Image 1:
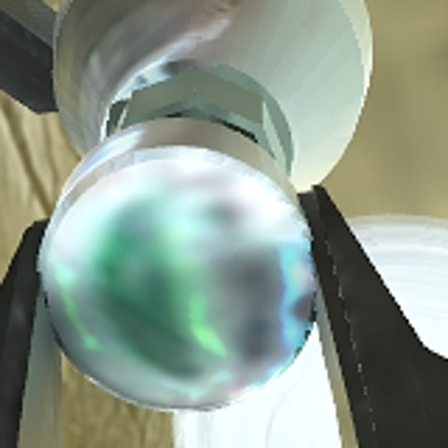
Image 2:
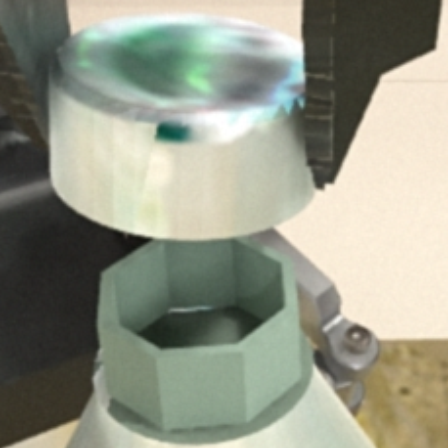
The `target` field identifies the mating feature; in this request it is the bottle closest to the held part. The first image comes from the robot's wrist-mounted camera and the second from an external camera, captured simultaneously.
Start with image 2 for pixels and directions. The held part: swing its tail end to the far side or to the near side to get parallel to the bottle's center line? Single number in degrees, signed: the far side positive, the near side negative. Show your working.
If it were straight, the held part would be seen about 56° from end-on
It's seen about 63° from end-on
Its tail end leans 63 - 56 = 7° to the far side, so its leading end points to the near side
Answer: -7

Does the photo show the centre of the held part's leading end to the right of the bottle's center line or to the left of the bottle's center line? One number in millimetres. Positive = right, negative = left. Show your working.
Leading end at [186, 176], bottle at [198, 289]
Gap along the axis ≈ 16.0 mm
Pushed straight on, it lands at [195, 286]
Its miss has a component of 2.6 px left
Scale that way ≈ 8.38 px/mm
Offset = 2.6 / 8.38 = 0.3 mm
Answer: -0.3

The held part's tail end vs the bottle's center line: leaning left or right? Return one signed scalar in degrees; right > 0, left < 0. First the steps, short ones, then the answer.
Leading end at [186, 176]
10 mm back along its center line: [189, 96]
If it were straight, that would be at [179, 101]
The difference has a component of 10.0 px right
At about 9.18 px/mm, that's 10.0 / 9.18 = 1.1 mm
Its tail end leans asin(1.1 / 10) = 6° that way, so its leading end points left
Answer: 6

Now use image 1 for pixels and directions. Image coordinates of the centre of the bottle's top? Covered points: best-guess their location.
[190, 186]

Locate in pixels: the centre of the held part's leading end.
[179, 240]

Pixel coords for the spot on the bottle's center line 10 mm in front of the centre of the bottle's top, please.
[186, 220]

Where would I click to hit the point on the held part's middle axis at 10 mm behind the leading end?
[179, 273]

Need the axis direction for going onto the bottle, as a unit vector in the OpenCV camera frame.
[0.10, -0.39, 0.91]

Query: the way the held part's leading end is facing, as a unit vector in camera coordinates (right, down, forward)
[0.05, -0.26, 0.96]

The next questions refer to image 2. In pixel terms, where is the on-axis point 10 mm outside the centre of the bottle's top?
[192, 222]

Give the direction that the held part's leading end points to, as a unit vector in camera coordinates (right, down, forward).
[-0.10, 0.89, 0.45]

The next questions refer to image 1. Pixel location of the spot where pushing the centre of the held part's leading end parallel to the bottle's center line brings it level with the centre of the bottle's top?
[186, 182]

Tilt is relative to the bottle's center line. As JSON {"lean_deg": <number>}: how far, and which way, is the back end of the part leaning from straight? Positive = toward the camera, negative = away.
{"lean_deg": 8}

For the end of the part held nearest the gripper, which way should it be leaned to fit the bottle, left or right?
left

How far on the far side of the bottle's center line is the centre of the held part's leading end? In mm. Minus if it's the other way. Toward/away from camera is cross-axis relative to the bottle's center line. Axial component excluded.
-0.4
